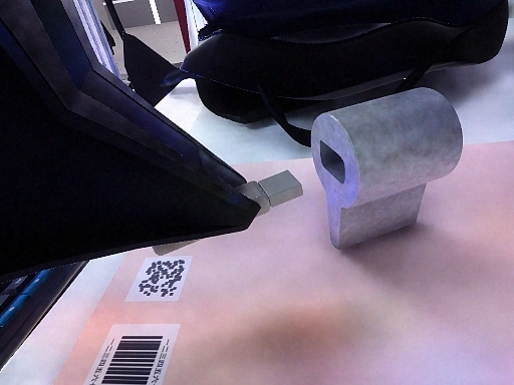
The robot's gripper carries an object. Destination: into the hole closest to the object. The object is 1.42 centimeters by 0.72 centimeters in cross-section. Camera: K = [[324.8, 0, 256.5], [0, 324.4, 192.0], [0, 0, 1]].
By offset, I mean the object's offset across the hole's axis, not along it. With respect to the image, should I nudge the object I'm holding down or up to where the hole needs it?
up
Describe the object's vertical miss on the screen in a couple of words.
Too far down
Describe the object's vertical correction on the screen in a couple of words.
Move it up
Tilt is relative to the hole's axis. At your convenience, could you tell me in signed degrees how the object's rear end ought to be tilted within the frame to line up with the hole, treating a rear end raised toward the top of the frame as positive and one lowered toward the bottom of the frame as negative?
+5°
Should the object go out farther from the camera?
No
